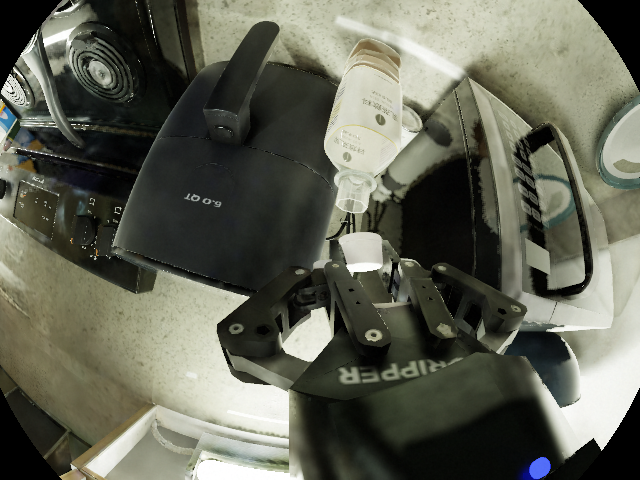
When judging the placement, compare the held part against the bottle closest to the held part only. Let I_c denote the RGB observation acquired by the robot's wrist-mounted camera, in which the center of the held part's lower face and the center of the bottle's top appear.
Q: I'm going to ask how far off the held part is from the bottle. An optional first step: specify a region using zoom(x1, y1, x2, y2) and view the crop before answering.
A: zoom(290, 160, 420, 290)
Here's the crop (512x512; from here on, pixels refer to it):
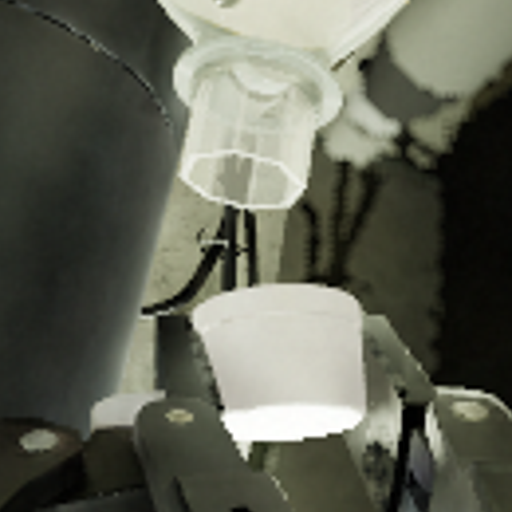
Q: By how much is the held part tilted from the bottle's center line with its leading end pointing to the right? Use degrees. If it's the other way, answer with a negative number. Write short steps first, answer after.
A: Leading end at (275, 312)
10 mm back along its center line: (279, 368)
If it were straight, that would be at (266, 367)
The difference has a component of 12.6 px to the right
At about 5.87 px/mm, that's 12.6 / 5.87 = 2.1 mm
Its back end leans asin(2.1 / 10) = 12° that way, so its leading end points to the left
Answer: -12
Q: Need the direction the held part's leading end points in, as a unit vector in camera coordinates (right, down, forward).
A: [-0.01, -0.95, 0.31]
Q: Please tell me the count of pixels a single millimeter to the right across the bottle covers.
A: 5.4
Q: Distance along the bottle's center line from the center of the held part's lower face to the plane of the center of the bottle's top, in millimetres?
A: 25.2 mm
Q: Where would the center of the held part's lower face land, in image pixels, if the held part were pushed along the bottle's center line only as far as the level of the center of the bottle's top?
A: (295, 183)
